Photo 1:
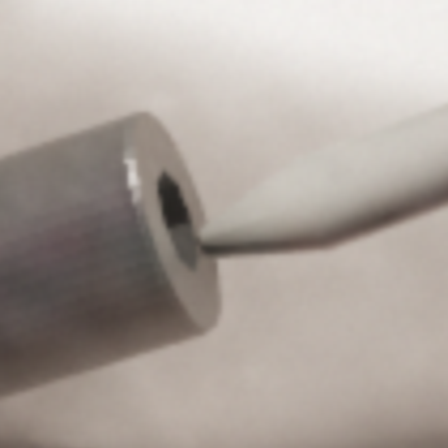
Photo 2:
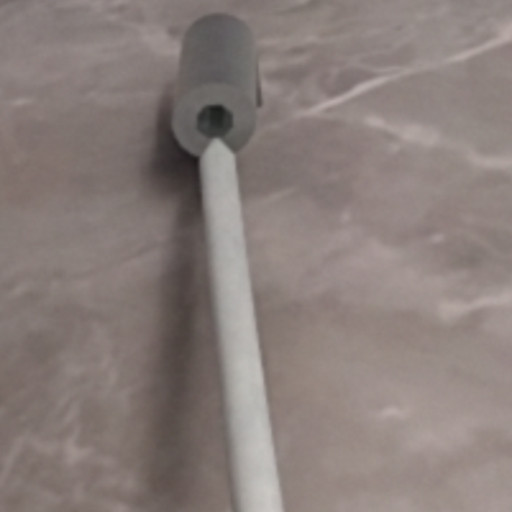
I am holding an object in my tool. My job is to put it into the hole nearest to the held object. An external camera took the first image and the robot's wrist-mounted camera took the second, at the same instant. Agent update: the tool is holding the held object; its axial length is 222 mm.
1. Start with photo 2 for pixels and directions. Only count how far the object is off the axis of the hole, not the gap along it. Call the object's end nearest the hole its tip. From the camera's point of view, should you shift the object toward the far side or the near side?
The near side
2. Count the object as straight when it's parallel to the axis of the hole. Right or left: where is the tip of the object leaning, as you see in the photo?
left
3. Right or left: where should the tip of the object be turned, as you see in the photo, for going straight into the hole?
right
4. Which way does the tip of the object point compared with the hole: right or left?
Left
